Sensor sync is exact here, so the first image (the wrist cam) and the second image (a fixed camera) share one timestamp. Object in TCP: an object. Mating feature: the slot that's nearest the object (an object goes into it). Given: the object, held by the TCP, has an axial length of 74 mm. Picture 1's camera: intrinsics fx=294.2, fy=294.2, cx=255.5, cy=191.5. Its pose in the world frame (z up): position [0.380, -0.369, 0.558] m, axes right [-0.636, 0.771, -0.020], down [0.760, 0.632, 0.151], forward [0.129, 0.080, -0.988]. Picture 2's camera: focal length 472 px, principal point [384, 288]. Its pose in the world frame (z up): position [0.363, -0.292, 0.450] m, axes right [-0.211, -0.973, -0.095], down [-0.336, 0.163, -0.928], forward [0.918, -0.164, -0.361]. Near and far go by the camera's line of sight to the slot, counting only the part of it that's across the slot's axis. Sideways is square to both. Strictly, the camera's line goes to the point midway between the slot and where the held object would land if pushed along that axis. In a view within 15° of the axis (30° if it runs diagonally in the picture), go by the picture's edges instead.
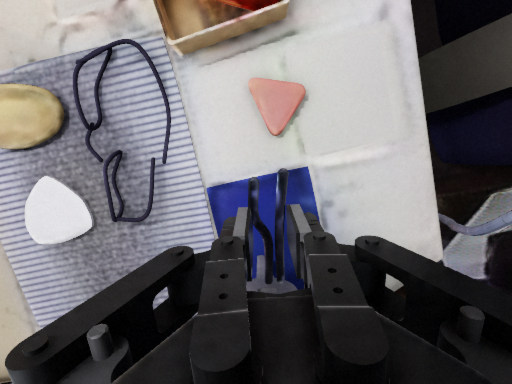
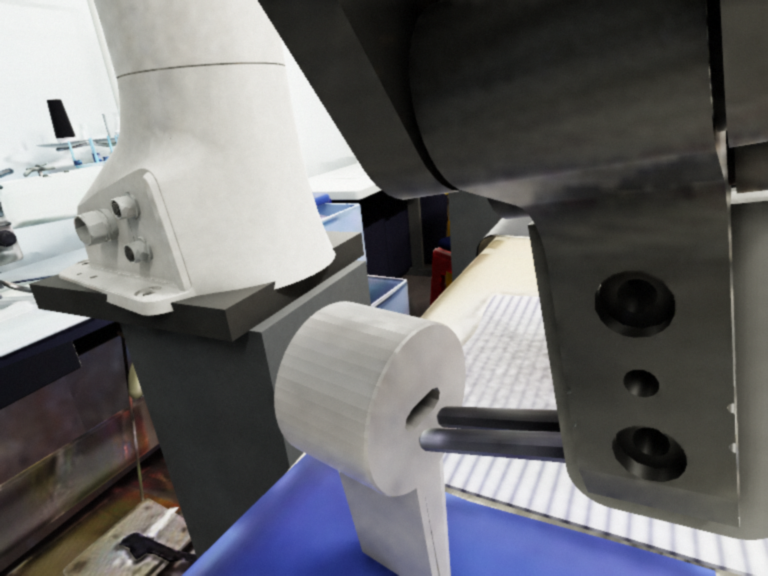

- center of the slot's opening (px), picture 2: [423, 409]
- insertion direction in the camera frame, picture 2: [-0.78, -0.15, 0.60]
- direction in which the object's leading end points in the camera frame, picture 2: [-0.73, 0.14, 0.67]
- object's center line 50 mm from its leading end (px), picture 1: [274, 211]
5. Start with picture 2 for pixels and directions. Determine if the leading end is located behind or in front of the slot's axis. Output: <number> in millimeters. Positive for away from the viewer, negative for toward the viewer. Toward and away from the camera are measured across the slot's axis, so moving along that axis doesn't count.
-3.2
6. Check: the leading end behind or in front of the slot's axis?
in front
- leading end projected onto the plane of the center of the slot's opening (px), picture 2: [411, 419]
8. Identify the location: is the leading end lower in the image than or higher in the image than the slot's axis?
lower
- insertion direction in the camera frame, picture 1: [0.00, 0.99, 0.15]
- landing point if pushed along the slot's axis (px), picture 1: [274, 290]
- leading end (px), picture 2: [430, 427]
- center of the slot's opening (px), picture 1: [267, 290]
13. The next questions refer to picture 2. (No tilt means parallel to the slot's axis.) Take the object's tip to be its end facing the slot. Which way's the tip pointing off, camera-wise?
Away from the camera.
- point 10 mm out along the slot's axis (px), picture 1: [267, 274]
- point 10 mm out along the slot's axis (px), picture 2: [465, 424]
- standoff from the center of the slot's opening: 4.7 mm
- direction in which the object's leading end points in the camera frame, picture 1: [0.03, 0.90, 0.45]
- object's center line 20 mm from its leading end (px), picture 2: [523, 433]
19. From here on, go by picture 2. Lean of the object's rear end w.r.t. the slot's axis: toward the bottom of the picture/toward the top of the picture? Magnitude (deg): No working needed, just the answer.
up, 14°
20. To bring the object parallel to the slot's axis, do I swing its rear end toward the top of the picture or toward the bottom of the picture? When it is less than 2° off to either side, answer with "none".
down
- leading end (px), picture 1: [274, 283]
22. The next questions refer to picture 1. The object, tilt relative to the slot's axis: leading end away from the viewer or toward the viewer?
away
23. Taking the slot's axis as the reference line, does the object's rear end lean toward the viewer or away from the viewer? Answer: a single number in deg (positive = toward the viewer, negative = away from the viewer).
+18
